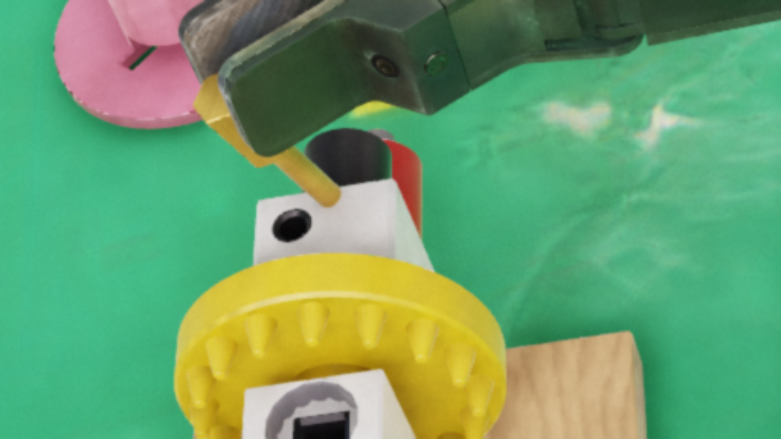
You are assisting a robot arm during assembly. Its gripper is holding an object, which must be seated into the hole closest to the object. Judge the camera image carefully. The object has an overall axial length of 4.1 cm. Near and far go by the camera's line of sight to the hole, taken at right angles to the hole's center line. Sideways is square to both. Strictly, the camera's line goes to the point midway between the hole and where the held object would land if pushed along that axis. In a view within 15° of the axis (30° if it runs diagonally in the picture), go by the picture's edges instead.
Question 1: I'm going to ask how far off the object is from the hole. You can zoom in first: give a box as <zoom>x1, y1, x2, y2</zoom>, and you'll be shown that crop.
<zoom>200, 80, 400, 280</zoom>
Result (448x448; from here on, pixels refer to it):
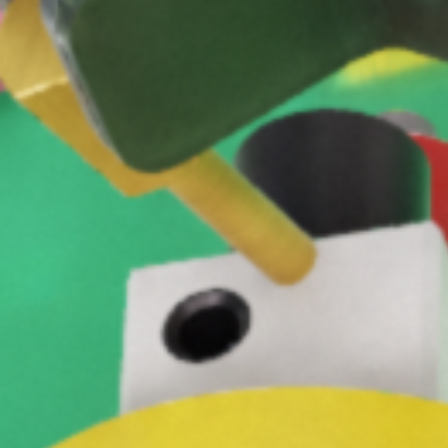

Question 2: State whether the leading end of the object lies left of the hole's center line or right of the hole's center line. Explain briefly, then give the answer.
Lower end at (295, 264), hole at (206, 325)
Gap along the axis ≈ 1.0 mm
Pushed straight in, it lands at (299, 271)
Its miss has a component of 107.3 px right
Scale that way ≈ 11.74 px/mm
Offset = 107.3 / 11.74 = 9.1 mm
Answer: Right

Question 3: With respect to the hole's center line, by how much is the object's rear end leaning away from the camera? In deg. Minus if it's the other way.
-3

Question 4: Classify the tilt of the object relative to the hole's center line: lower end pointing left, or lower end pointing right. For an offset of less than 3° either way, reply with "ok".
Right

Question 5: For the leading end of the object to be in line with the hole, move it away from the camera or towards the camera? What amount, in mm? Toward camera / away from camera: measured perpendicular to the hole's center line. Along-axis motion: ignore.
1.1 mm towards

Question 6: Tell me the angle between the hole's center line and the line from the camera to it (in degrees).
42

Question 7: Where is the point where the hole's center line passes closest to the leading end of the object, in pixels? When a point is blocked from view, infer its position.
(202, 318)
